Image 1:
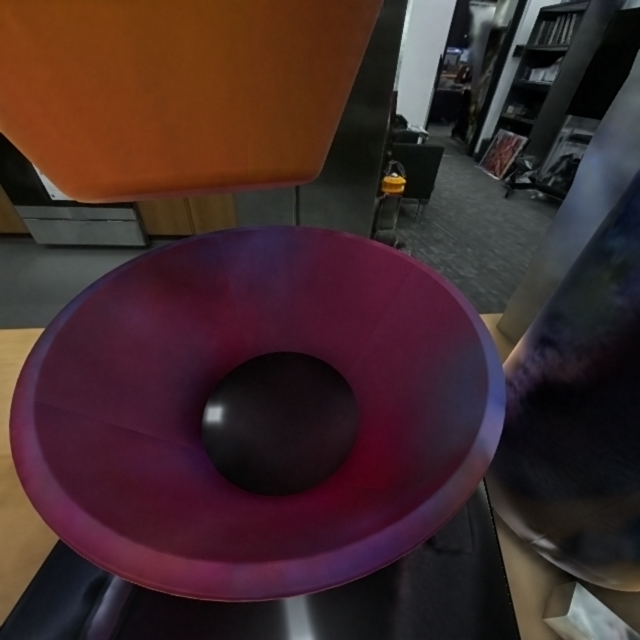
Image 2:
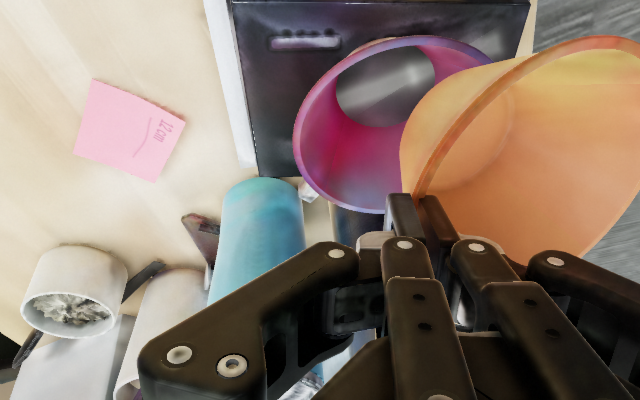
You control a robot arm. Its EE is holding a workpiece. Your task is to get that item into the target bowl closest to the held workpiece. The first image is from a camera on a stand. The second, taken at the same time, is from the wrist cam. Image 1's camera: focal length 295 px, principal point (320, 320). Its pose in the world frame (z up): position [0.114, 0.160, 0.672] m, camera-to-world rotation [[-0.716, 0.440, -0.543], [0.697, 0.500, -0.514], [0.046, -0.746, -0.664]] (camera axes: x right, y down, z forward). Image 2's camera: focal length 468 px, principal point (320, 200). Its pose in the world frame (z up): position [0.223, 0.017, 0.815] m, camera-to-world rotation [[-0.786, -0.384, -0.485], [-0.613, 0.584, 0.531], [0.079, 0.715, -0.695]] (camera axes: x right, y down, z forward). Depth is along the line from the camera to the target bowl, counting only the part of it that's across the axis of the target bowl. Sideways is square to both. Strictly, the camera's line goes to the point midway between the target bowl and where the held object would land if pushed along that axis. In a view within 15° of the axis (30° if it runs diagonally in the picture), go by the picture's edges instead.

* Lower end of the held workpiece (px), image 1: (208, 192)
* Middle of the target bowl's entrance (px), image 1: (280, 313)
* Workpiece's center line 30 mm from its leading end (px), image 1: (178, 58)
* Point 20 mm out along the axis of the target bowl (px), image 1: (276, 251)
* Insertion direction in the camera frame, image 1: [-0.05, 0.75, 0.66]
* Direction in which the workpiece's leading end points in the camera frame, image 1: [0.09, 0.91, 0.40]
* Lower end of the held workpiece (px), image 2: (456, 132)
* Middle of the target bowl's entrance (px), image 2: (402, 140)
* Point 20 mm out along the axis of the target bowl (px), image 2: (409, 164)
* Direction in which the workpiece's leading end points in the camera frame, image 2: [-0.36, -0.53, 0.76]
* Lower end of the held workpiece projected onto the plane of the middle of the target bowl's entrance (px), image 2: (442, 101)
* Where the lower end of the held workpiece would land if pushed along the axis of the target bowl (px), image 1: (223, 270)
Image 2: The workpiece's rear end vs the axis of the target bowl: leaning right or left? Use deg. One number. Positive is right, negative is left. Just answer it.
20
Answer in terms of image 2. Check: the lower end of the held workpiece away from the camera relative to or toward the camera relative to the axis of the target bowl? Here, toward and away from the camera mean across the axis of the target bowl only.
Toward
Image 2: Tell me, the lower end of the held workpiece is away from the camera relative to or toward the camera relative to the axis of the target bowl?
Toward
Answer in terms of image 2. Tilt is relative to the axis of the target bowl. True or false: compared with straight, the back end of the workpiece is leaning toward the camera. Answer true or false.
true
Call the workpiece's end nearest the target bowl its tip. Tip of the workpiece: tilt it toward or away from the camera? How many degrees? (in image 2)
Toward, 2°
